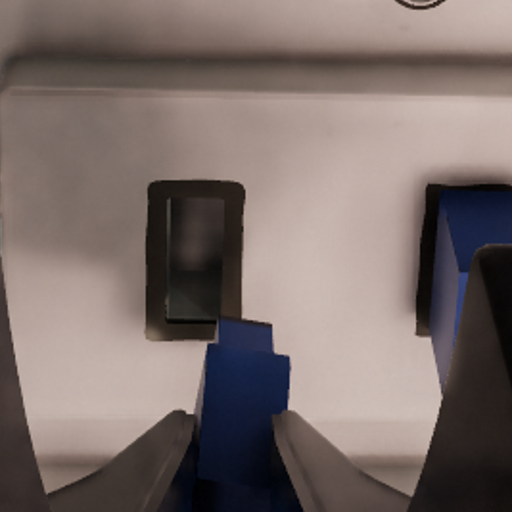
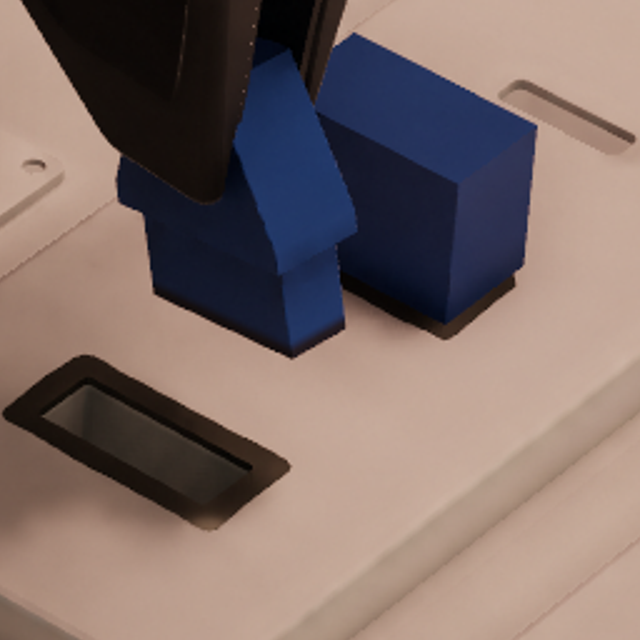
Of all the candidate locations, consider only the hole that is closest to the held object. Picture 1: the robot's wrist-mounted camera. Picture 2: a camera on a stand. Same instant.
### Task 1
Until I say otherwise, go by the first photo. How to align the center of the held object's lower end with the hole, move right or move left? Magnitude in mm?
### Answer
5.1 mm left

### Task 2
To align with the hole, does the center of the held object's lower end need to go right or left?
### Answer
left

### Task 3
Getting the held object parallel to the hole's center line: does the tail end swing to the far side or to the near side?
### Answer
far side

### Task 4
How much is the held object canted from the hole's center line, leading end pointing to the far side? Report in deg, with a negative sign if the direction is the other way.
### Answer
+13

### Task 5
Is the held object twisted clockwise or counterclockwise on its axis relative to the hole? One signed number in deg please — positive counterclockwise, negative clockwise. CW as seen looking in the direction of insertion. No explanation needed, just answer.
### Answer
-9

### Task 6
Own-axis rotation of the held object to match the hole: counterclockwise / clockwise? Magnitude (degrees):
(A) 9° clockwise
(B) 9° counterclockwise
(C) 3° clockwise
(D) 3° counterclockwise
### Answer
B

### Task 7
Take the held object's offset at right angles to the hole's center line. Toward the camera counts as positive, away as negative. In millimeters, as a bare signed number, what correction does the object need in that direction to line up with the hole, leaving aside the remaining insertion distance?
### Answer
6.7

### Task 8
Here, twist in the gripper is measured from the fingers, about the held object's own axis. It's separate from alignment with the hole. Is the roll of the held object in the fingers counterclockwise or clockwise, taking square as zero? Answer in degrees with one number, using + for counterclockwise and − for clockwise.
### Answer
-9

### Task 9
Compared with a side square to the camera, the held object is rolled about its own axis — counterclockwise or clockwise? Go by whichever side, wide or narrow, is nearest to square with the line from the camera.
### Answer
clockwise

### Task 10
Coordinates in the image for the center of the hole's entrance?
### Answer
x=194, y=262

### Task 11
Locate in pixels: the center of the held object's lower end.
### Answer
x=231, y=391

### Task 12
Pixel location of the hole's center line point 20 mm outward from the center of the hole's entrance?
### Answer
x=188, y=373

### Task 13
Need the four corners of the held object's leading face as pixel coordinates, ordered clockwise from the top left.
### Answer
x=218, y=314, x=272, y=323, x=243, y=467, x=190, y=458

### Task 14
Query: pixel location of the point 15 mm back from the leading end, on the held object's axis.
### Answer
x=230, y=464

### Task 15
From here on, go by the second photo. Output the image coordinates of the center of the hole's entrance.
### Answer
x=145, y=440

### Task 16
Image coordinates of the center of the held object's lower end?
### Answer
x=249, y=311

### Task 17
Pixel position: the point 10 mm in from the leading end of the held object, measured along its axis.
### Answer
x=235, y=213

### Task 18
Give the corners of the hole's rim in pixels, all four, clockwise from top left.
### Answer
x=34, y=413, x=87, y=374, x=256, y=466, x=203, y=506

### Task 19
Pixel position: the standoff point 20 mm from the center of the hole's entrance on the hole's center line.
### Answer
x=156, y=263

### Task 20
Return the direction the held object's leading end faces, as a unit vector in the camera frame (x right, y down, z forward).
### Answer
[0.14, 0.86, 0.50]

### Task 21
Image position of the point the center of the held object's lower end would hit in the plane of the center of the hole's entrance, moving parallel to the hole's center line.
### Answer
x=239, y=445

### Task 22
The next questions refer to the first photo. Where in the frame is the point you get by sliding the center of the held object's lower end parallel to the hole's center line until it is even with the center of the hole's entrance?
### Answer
x=232, y=306

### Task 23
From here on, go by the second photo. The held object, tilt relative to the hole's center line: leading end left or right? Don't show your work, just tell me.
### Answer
right

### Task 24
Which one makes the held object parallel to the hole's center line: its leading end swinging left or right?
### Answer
left

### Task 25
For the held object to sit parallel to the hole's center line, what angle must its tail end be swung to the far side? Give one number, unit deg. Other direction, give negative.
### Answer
-7

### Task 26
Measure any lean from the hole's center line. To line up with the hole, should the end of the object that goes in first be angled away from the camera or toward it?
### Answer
away
